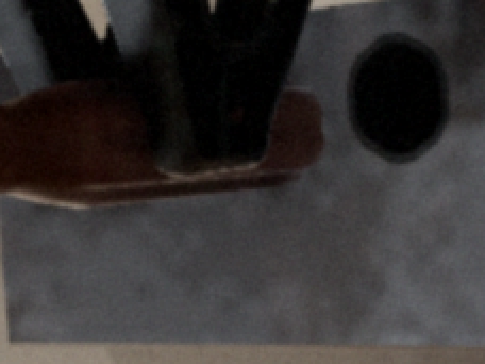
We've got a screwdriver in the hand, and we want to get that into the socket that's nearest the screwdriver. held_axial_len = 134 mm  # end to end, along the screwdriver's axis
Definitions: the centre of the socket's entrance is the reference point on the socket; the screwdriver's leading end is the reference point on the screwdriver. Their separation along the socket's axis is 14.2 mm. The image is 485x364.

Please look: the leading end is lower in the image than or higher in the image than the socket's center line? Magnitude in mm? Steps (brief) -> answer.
Leading end at (292, 129), socket at (397, 98)
Gap along the axis ≈ 14.2 mm
Pushed straight in, it lands at (361, 124)
Its miss has a component of 24.1 px toward the bottom of the picture
Scale that way ≈ 7.4 px/mm
Offset = 24.1 / 7.4 = 3.3 mm
Answer: Lower, 3.3 mm
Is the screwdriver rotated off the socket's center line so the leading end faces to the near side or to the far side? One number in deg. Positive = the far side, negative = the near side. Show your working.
If it were straight, the screwdriver would be seen about 41° from end-on
It's seen about 40° from end-on
Its rear end leans 41 - 40 = 1° to the near side, so its leading end points to the far side
Answer: 1
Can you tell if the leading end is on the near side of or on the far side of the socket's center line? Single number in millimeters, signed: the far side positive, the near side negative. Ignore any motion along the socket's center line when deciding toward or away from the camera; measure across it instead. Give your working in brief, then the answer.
Leading end at (292, 129), socket at (397, 98)
Gap along the axis ≈ 14.2 mm
Pushed straight in, it lands at (361, 124)
Its miss has a component of 36.9 px to the far side
Scale that way ≈ 5.86 px/mm
Offset = 36.9 / 5.86 = 6.3 mm
Answer: 6.3
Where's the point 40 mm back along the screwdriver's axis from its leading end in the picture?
(49, 146)
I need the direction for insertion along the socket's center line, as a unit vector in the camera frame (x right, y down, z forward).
[0.53, -0.04, 0.85]
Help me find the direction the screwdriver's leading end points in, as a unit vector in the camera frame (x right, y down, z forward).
[0.51, -0.04, 0.86]
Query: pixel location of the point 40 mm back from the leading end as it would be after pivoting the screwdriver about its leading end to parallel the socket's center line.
(44, 146)
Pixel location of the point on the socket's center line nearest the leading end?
(329, 101)
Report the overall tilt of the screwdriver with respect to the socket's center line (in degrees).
1 deg
